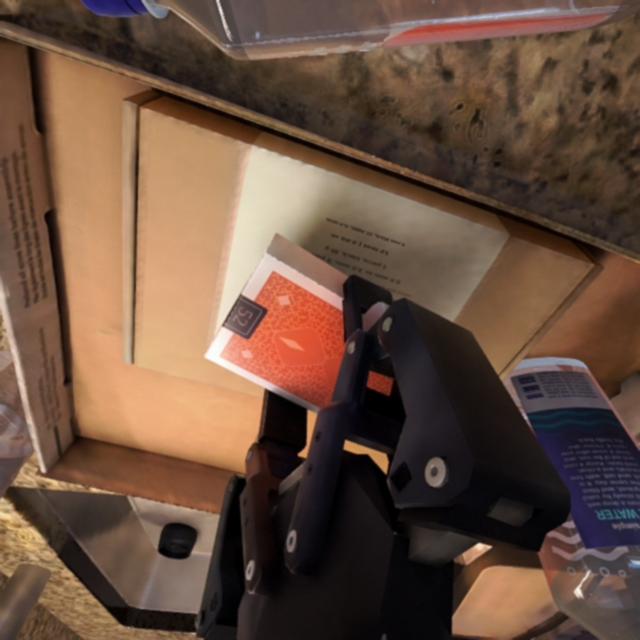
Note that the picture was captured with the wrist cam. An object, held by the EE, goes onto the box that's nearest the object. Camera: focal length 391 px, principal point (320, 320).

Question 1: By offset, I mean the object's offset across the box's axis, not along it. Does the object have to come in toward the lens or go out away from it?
out
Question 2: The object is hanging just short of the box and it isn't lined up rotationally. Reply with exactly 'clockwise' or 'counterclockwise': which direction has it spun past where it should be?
clockwise
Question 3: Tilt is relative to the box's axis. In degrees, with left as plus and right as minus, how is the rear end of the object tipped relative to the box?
+3.6°
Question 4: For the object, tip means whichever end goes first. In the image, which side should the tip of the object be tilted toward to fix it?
Left
